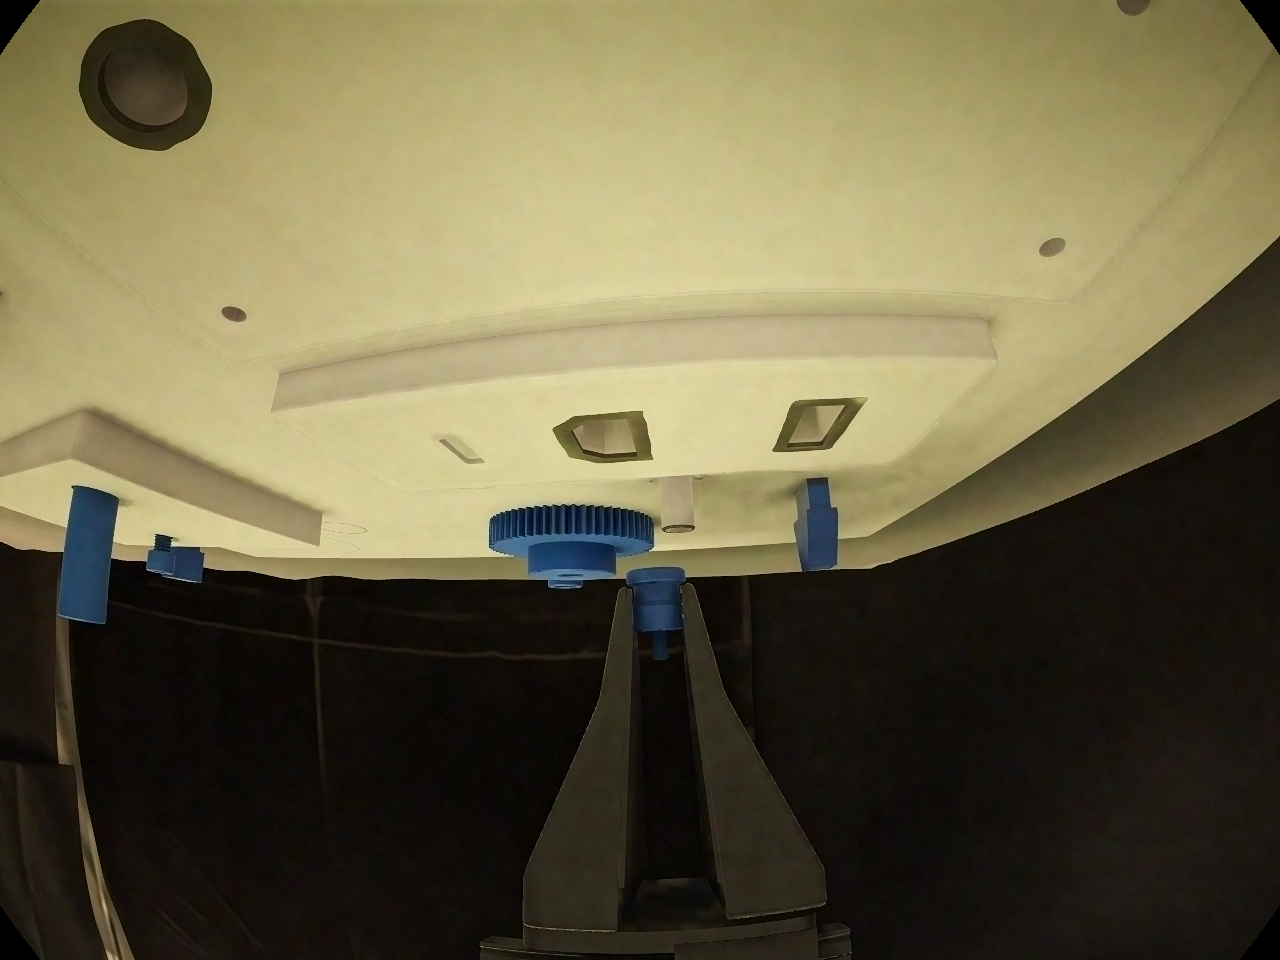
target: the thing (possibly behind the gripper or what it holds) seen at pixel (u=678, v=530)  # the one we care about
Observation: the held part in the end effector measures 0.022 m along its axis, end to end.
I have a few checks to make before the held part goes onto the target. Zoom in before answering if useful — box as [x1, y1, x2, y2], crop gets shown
[560, 520, 780, 740]
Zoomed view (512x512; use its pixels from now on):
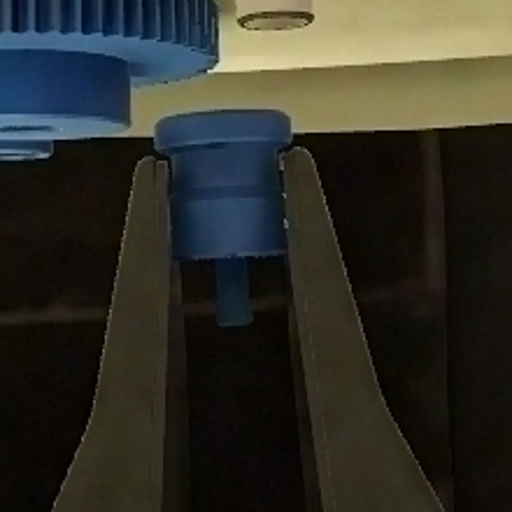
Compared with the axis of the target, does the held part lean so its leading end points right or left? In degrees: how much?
Left, 1°
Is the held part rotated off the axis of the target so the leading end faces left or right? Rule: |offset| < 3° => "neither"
neither
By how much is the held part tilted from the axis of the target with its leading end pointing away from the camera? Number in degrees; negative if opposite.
1
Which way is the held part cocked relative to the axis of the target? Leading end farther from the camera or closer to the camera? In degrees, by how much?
Farther, 1°
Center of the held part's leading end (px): (222,117)
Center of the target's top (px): (276,23)
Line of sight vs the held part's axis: 83°
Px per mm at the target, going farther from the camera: 1.8
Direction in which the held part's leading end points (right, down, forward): [-0.05, -0.95, 0.30]
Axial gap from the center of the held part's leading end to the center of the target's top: 9.7 mm
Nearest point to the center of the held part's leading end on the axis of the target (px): (280,112)
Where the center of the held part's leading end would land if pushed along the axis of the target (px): (218,29)
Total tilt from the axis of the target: 1°
